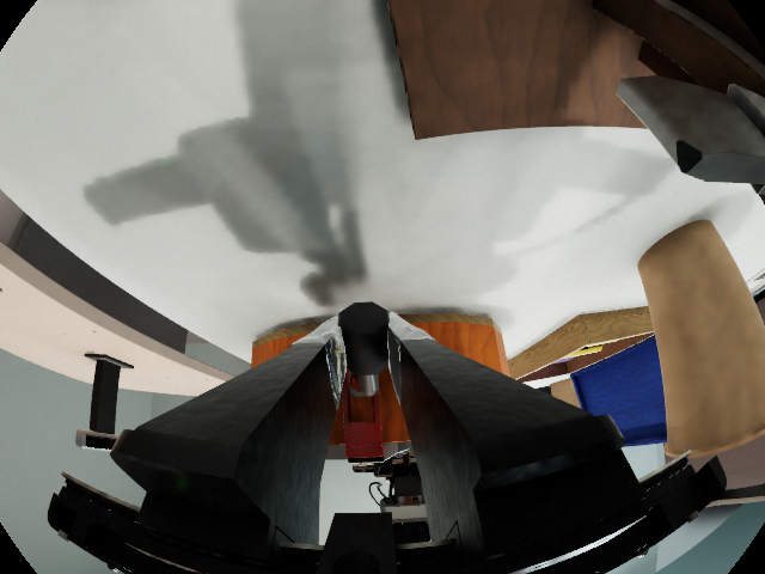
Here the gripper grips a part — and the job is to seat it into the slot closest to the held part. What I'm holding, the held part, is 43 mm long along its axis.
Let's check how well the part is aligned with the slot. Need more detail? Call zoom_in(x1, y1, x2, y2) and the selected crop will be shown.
zoom_in(330, 330, 450, 450)
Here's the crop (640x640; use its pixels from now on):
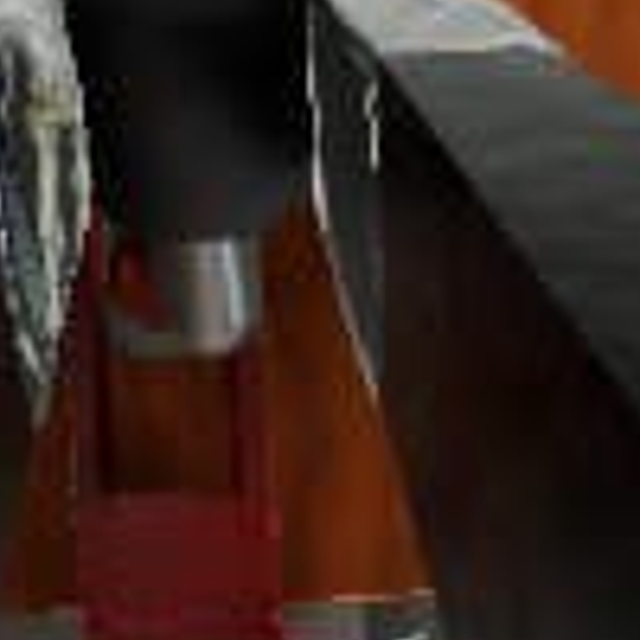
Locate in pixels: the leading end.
[213, 329]
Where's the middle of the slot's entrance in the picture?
[164, 346]
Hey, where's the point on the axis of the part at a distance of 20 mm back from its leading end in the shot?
[199, 168]
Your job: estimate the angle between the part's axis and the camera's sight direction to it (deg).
34.7 degrees
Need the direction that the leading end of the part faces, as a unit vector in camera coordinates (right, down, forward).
[0.02, 0.81, 0.59]
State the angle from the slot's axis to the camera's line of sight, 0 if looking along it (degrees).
12.6 degrees
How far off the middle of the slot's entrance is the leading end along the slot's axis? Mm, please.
Can't tell exactly when looking along the axis: probably 0 to 13 mm. A side view would help.
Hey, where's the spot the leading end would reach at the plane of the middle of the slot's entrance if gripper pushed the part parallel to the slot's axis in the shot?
[221, 335]
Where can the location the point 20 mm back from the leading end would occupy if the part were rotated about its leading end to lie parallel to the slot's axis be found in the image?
[165, 293]
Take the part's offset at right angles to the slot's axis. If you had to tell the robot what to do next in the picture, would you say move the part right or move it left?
I'd say move it left.
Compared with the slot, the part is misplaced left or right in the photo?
Right
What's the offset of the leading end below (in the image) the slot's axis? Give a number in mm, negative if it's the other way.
-0.9
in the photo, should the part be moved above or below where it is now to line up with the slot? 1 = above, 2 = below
2
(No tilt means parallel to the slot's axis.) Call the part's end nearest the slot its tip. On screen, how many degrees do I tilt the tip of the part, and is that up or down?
27.5°, up
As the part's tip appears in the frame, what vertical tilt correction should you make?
Tip tilted up
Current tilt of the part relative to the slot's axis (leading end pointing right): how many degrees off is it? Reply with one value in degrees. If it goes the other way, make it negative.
-5.0
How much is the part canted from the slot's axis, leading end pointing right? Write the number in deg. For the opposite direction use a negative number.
-5.0
